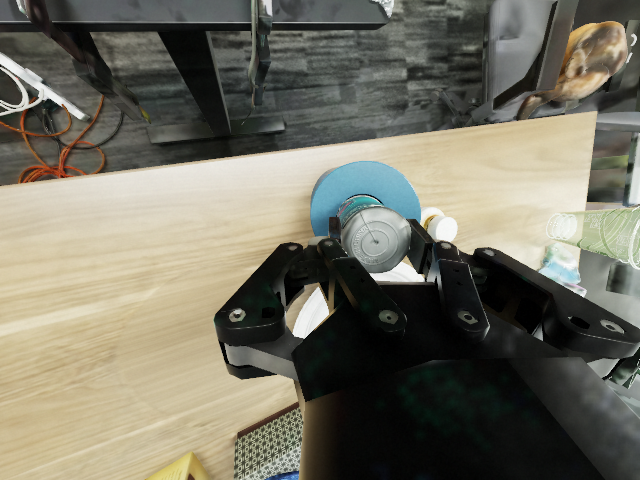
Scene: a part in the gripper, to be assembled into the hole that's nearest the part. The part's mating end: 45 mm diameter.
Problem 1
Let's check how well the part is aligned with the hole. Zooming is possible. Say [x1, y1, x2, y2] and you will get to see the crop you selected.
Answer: [300, 150, 420, 270]
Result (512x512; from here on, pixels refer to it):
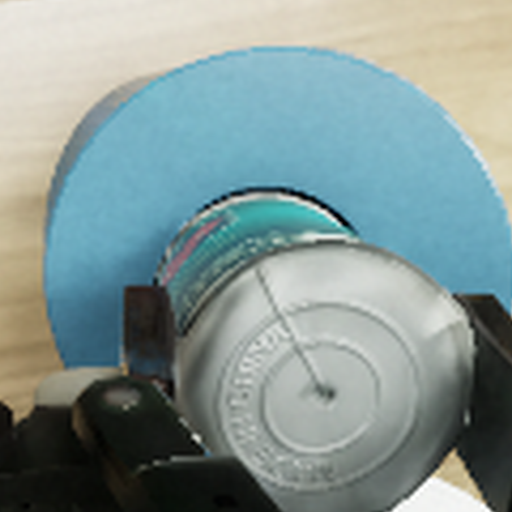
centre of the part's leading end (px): (259, 300)
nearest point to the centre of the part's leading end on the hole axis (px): (259, 304)
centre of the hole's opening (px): (265, 292)
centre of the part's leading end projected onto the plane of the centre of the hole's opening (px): (265, 288)
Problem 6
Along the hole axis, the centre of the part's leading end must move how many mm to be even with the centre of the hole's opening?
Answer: Hard to tell when looking along the axis: about 0 to 23 mm. A side view would settle it.
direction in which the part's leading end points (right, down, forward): [0.02, -0.30, 0.95]
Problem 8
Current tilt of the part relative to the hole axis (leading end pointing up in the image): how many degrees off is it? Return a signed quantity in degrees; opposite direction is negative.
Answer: -2
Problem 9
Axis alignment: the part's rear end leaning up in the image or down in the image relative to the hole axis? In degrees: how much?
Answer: up, 2 deg
